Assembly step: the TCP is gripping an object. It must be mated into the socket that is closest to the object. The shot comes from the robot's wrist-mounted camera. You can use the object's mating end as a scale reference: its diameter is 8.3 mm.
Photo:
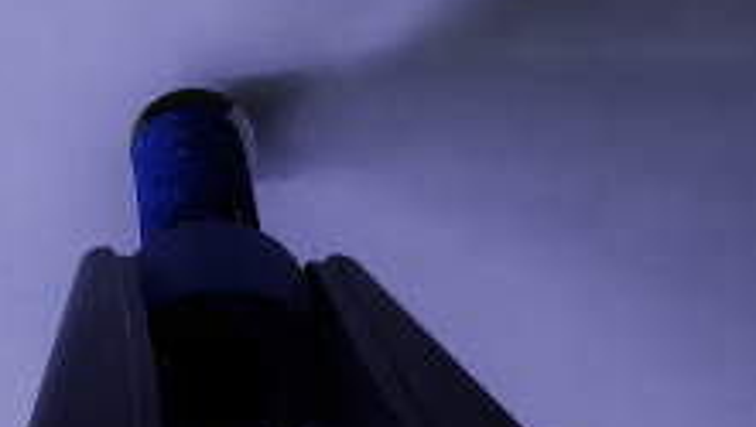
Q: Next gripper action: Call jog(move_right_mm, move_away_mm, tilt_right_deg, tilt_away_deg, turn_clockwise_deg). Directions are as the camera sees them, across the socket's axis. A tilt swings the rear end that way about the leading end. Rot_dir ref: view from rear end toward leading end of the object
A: jog(0.4, 0.2, 0, -7, 0)
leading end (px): (188, 152)
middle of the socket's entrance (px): (192, 146)
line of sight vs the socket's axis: 22 deg
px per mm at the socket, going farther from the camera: 12.6
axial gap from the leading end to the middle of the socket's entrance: 1 mm
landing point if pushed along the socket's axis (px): (187, 145)
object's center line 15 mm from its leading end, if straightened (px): (198, 237)
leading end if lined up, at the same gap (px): (193, 153)
